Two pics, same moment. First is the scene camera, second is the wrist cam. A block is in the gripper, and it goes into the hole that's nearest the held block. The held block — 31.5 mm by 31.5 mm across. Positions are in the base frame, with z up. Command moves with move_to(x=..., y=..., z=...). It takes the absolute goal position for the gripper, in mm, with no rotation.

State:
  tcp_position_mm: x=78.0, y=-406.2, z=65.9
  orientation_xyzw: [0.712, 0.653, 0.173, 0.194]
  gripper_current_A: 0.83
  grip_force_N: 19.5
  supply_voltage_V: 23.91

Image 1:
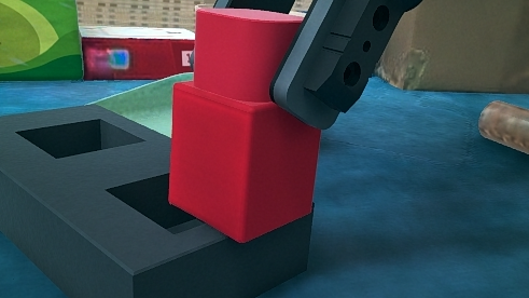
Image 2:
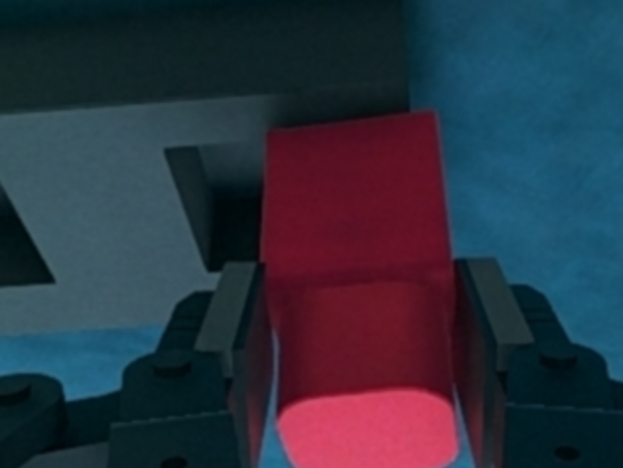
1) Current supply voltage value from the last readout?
23.91 V
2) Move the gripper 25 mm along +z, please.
move_to(x=78.0, y=-406.2, z=90.9)
